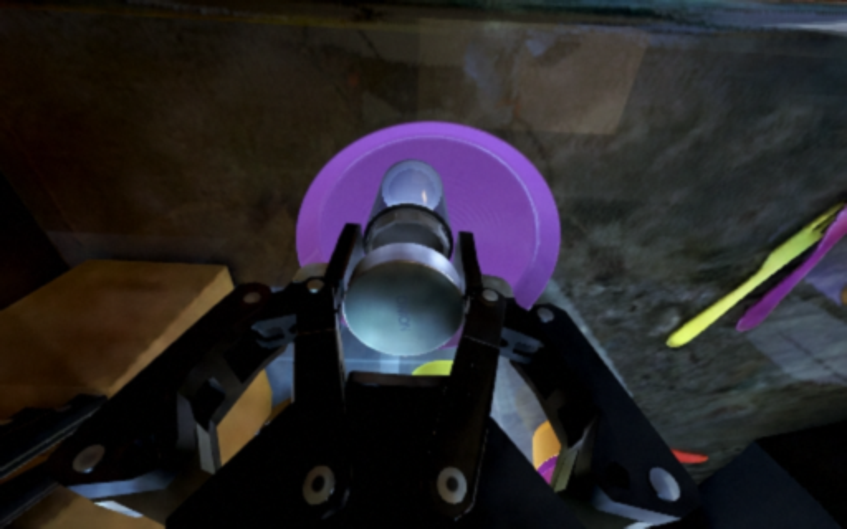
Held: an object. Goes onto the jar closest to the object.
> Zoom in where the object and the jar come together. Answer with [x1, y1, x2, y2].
[310, 170, 520, 380]
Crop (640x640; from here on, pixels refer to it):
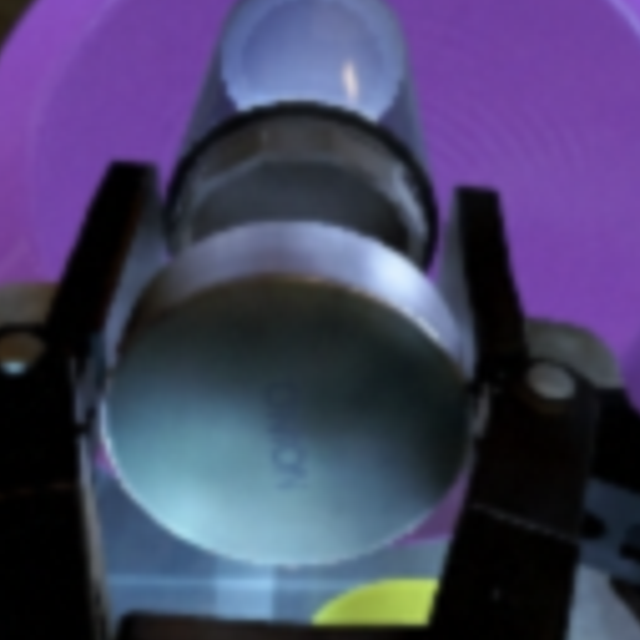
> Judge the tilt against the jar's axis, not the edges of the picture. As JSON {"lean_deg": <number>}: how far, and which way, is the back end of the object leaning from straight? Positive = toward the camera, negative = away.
{"lean_deg": 3.1}
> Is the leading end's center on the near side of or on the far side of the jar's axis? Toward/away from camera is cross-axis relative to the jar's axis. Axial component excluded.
far side
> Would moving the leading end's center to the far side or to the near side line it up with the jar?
near side
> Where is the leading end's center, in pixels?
x=292, y=373
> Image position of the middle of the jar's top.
x=298, y=266
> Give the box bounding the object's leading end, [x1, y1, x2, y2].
[122, 220, 461, 500]
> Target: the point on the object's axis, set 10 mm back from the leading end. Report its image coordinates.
x=288, y=422
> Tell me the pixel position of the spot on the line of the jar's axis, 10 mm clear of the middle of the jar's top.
x=295, y=305
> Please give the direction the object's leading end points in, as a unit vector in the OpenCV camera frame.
[-0.01, -0.50, 0.87]
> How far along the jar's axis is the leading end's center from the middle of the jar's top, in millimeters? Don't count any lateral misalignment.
22.3 mm
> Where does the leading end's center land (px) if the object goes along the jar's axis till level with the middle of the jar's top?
x=298, y=279
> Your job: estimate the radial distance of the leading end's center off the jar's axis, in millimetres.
2.2 mm
